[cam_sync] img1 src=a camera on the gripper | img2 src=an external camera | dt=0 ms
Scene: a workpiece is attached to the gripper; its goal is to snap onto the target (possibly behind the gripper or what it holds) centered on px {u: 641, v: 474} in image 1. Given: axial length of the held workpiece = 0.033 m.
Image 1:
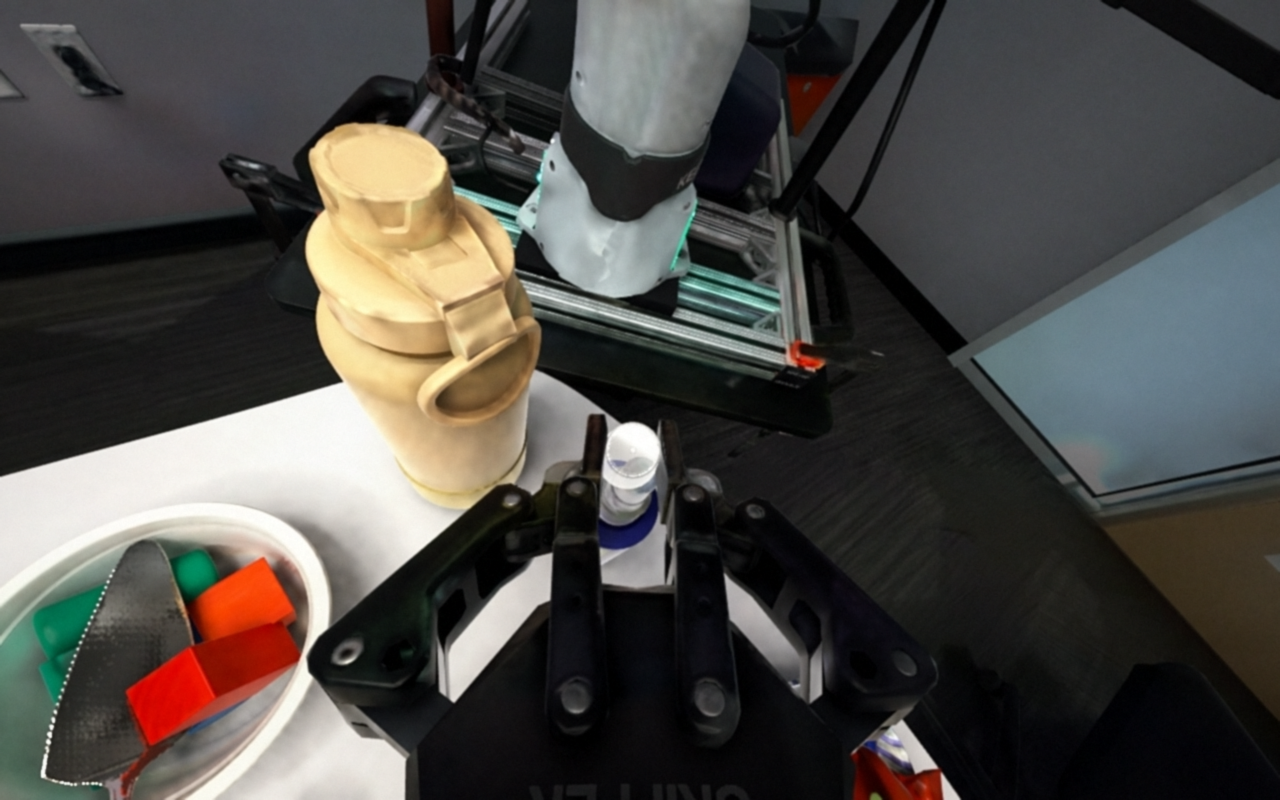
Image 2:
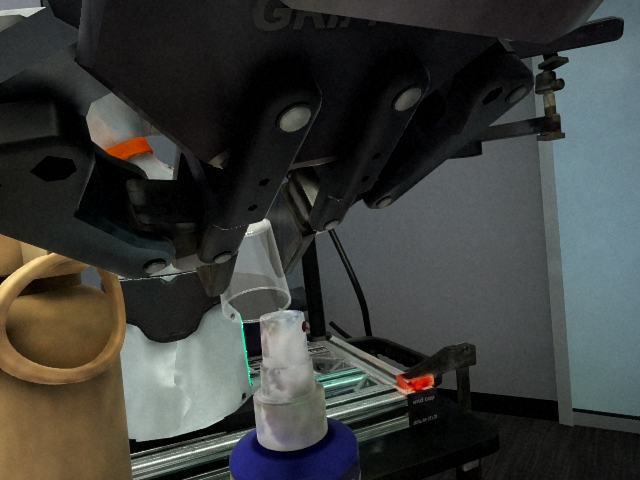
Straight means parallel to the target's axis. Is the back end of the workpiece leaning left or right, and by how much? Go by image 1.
Left, 10°
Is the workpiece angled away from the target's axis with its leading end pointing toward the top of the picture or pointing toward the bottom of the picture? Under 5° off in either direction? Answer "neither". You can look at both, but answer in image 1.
Up
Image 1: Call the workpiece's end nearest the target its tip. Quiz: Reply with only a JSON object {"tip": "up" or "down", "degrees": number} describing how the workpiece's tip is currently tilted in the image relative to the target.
{"tip": "up", "degrees": 15}
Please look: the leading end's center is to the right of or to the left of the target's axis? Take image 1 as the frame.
Left
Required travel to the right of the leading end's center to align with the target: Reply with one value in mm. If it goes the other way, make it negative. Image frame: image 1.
8
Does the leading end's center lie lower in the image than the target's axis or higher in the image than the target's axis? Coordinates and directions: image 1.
Higher
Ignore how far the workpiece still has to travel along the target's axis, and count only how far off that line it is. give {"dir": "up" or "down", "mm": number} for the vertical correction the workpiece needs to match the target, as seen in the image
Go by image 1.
{"dir": "down", "mm": 6}
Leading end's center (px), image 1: (627, 457)
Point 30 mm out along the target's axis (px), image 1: (663, 451)
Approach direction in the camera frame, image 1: [-0.27, 0.45, 0.85]
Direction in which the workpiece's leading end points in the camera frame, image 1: [-0.09, 0.22, 0.97]
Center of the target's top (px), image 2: (281, 314)
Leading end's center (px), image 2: (256, 304)
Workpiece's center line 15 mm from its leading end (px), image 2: (250, 269)
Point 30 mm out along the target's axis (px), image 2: (274, 238)
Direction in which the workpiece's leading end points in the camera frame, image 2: [0.11, 0.93, 0.34]
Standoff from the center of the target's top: 5 mm
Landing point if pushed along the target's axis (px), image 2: (258, 316)
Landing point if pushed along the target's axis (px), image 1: (625, 460)
